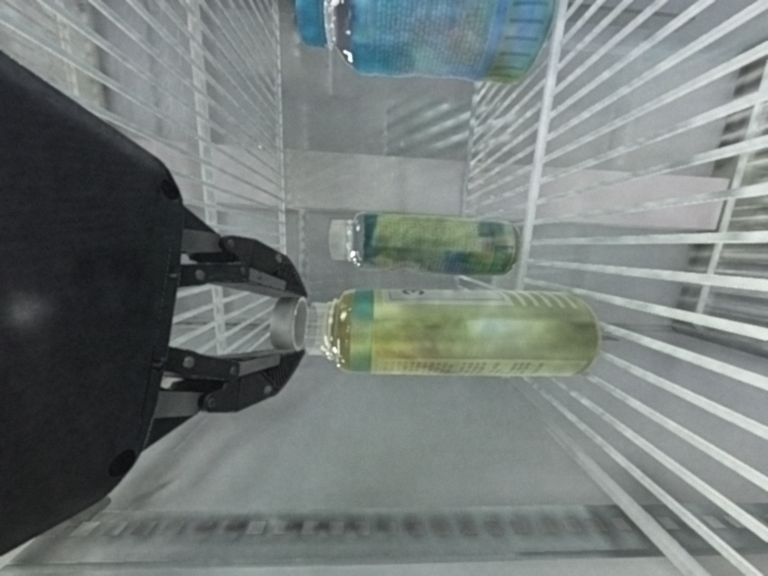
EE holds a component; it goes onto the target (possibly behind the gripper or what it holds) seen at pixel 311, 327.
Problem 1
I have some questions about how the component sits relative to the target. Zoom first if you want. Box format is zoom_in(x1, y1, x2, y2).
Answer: zoom_in(250, 270, 360, 380)
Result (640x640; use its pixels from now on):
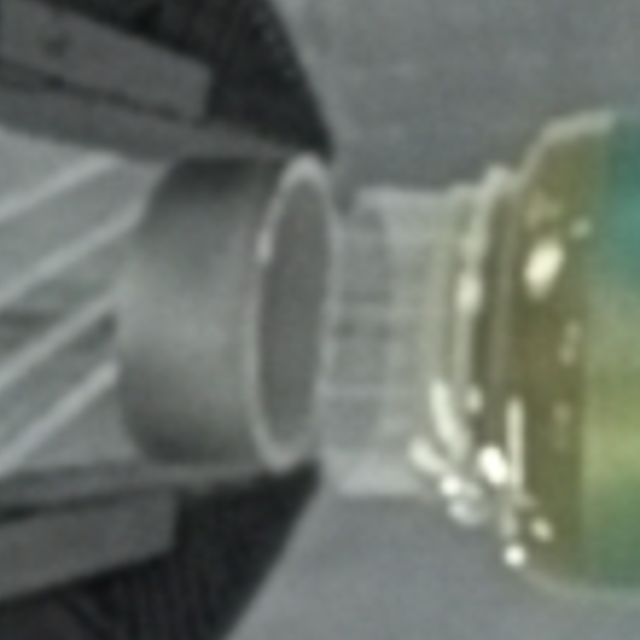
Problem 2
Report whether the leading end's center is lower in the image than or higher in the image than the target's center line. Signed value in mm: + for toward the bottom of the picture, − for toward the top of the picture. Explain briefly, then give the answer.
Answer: Leading end at (299, 311), target at (358, 336)
Gap along the axis ≈ 12.7 mm
Pushed straight on, it lands at (399, 313)
Its miss has a component of 24.0 px toward the top of the picture
Scale that way ≈ 8.37 px/mm
Offset = 24.0 / 8.37 = 2.9 mm
Final answer: -2.9
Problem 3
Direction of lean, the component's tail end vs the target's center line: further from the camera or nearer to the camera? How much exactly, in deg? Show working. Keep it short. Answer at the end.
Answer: Leading end at (299, 311)
10 mm back along its center line: (219, 308)
If it were straight, that would be at (219, 308)
The difference has a component of 0.7 px nearer to the camera
At about 2.72 px/mm, that's 0.7 / 2.72 = 0.3 mm
Its tail end leans asin(0.3 / 10) = 2° that way, so its leading end points further from the camera
Final answer: nearer, 2°
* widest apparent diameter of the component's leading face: 315 px
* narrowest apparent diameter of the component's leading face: 83 px
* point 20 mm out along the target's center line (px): (178, 331)
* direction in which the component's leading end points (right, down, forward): [1.00, 0.04, 0.08]
